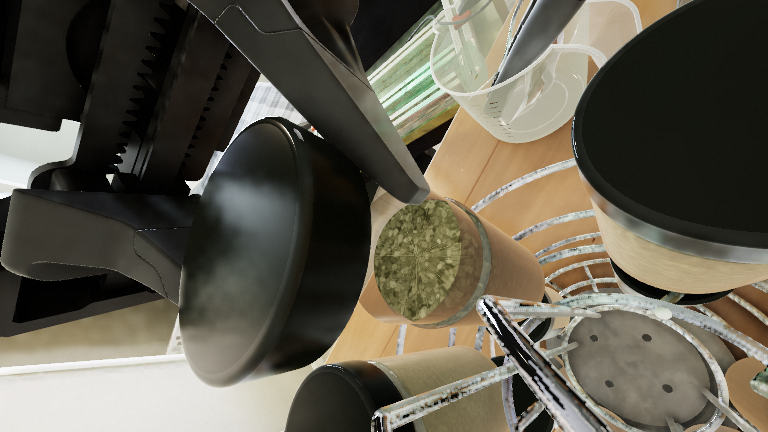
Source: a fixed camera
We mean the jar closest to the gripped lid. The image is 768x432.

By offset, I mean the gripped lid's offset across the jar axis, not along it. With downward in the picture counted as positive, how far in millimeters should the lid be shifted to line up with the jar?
-5.5 mm
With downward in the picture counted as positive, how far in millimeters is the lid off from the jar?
+5.5 mm
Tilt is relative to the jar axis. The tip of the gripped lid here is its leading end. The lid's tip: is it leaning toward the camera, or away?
away
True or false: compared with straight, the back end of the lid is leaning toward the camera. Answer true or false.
true
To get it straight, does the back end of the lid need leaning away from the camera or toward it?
Away from the camera
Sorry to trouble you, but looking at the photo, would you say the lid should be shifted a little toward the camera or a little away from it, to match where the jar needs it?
toward
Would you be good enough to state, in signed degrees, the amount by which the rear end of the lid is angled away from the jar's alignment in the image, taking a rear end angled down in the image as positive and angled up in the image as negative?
+4°
